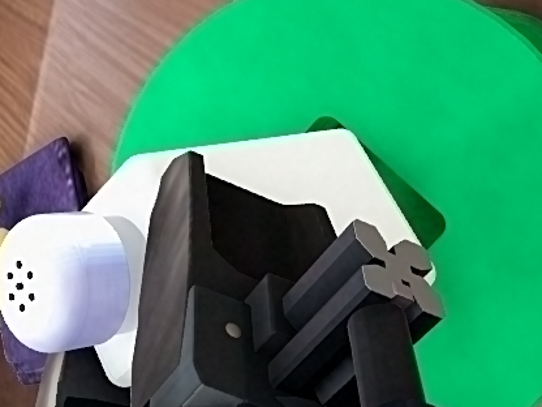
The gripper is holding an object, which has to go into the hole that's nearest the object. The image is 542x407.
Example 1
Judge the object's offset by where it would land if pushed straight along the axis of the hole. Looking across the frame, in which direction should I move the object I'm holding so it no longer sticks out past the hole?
To the left.
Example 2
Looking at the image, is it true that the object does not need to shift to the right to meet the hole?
Yes
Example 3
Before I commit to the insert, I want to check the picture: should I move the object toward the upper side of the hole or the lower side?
Move it toward the upper side in the picture.
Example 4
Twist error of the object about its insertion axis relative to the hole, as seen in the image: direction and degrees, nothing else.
clockwise 11°
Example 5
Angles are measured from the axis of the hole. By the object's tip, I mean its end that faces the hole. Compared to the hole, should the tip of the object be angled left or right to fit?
Left.
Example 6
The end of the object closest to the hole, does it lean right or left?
It leans right.
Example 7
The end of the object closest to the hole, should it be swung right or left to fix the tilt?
It should be swung left.
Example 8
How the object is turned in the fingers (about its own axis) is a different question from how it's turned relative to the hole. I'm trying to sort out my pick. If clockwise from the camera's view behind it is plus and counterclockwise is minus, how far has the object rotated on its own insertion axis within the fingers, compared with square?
7°
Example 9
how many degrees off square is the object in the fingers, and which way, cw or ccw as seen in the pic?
7° cw
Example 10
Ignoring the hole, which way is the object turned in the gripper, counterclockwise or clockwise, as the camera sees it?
It's turned clockwise in the gripper.
